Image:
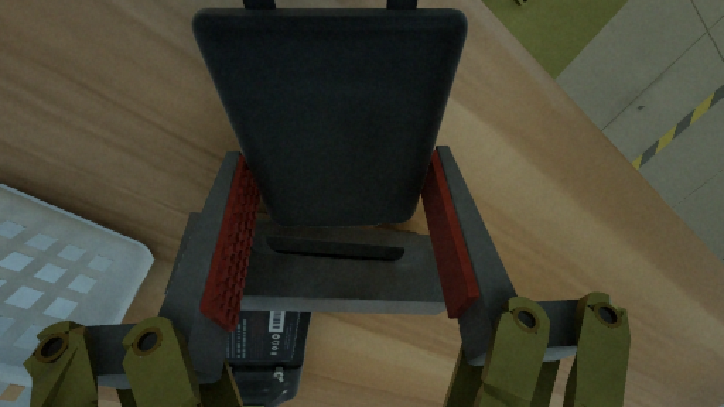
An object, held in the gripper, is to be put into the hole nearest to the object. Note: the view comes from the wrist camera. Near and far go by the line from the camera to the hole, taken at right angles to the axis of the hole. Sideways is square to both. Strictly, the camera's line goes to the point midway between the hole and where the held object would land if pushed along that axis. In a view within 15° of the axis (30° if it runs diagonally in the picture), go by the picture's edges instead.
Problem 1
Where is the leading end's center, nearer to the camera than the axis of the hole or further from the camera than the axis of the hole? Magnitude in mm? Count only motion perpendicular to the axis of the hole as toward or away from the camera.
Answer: Further, 8.5 mm
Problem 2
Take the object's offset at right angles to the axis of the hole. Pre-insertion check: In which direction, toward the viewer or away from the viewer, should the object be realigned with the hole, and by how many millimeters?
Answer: Toward the viewer, 8.5 mm
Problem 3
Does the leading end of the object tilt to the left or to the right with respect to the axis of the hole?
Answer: Right
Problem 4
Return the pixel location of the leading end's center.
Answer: (343, 222)
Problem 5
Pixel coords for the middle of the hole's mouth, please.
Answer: (339, 250)
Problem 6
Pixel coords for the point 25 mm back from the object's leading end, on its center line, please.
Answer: (341, 188)
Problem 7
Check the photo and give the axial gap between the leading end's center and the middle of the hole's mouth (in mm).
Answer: 10.1 mm
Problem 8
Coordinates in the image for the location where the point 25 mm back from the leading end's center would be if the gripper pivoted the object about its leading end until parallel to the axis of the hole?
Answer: (357, 192)
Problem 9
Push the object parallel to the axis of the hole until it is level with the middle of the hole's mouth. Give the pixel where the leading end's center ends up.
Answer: (338, 232)
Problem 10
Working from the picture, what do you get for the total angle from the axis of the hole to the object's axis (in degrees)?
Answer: 15°
